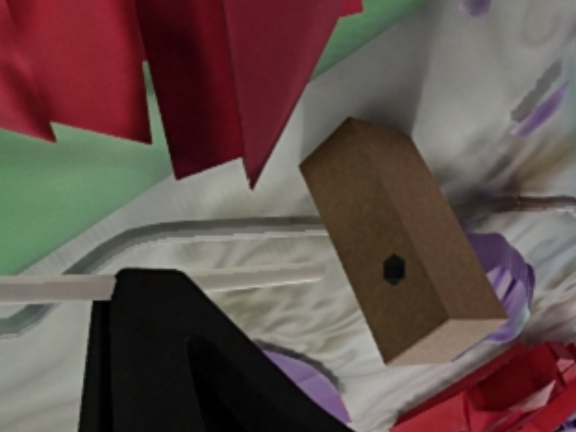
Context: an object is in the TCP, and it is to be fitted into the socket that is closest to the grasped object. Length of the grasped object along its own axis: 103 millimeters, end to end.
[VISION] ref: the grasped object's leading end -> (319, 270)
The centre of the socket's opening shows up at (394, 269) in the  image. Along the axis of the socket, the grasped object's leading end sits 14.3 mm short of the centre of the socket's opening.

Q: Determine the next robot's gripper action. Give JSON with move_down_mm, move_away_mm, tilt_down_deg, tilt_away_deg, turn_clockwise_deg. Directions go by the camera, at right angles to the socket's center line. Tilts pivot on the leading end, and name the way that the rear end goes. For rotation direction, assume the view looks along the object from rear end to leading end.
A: {"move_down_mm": -1.8, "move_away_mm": -9.5, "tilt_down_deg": -6, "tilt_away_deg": 10, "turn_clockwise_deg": 0}
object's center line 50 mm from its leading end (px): (158, 284)
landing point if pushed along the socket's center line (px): (360, 274)
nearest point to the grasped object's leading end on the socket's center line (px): (353, 265)
